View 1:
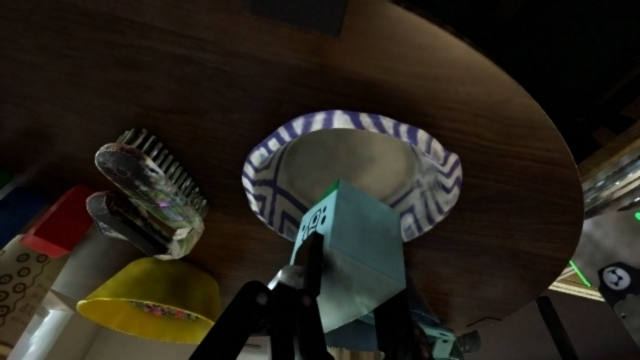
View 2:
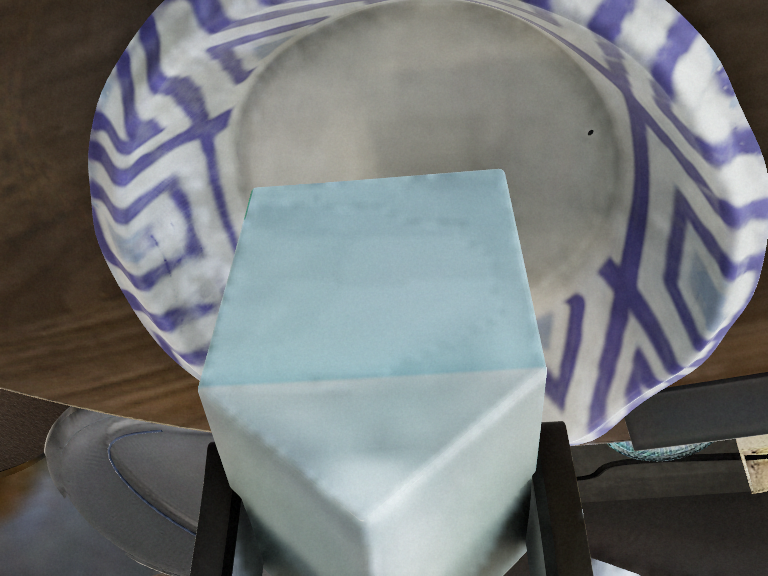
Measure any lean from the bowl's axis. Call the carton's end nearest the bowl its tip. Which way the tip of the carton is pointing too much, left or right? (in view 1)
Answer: It points too much to the right.
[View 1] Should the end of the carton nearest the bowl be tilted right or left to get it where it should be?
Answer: left
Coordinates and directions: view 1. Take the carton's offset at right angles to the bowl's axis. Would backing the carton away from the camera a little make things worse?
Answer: Yes
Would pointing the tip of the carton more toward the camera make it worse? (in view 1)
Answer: No
